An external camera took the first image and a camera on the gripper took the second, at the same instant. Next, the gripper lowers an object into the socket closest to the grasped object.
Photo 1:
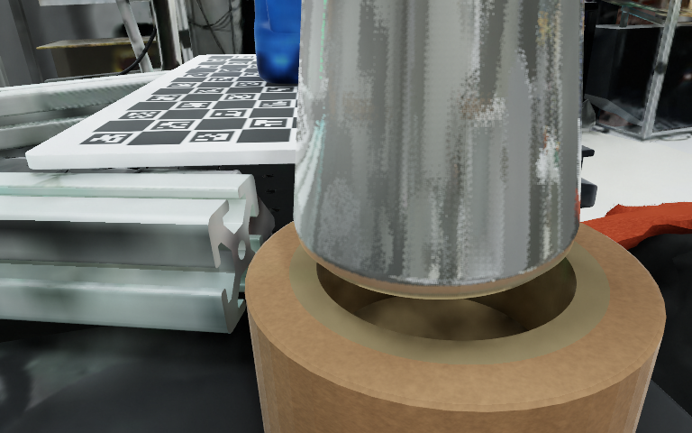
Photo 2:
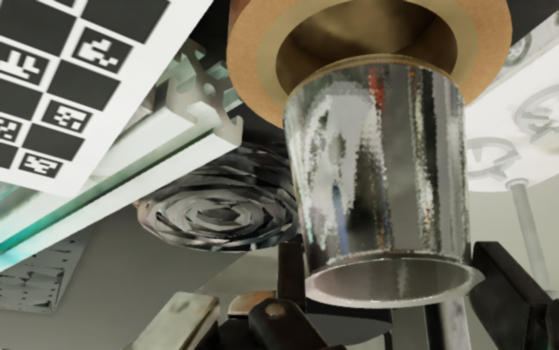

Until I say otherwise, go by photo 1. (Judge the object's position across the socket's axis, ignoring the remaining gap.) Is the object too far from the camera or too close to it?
Too close to the camera, by 7 mm.

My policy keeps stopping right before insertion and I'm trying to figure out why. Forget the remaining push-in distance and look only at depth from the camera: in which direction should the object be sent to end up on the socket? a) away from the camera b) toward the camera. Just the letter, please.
a

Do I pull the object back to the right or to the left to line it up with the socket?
right

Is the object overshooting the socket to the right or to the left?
left
